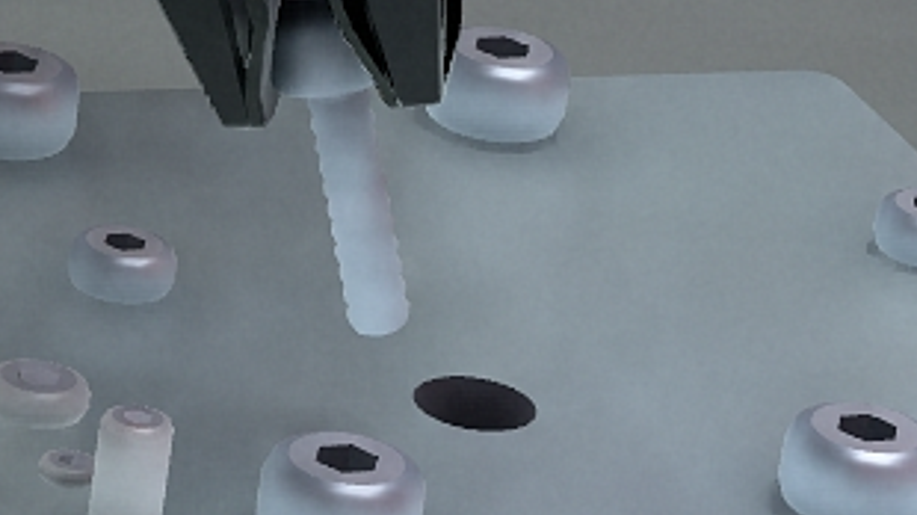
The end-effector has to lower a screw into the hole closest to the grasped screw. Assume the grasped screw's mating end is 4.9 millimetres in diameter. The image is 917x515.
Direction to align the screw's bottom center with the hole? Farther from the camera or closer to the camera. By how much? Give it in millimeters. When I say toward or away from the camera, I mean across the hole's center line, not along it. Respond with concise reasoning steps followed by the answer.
Bottom at (380, 320), hole at (474, 403)
Gap along the axis ≈ 8.9 mm
Pushed straight in, it lands at (365, 423)
Its miss has a component of 36.0 px closer to the camera
Scale that way ≈ 5.35 px/mm
Offset = 36.0 / 5.35 = 6.7 mm
Answer: farther, 6.7 mm
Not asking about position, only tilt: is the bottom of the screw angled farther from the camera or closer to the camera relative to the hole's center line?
farther
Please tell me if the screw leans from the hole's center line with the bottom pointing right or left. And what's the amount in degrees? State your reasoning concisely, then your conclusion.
Bottom at (380, 320)
20 mm back along its center line: (339, 100)
If it were straight, that would be at (414, 85)
The difference has a component of 72.1 px left
At about 13.08 px/mm, that's 72.1 / 13.08 = 5.5 mm
Its rear end leans asin(5.5 / 20) = 16° that way, so its bottom points right
Answer: right, 16°
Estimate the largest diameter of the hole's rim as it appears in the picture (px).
125 px
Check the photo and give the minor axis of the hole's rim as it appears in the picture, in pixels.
52 px
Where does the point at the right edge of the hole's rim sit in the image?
(537, 413)
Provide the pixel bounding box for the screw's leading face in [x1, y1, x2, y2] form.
[348, 303, 411, 338]
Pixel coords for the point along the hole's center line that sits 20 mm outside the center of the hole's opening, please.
(510, 174)
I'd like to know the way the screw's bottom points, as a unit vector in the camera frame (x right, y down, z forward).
[0.13, 0.82, 0.56]
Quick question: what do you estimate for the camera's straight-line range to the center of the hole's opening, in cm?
56.1 cm
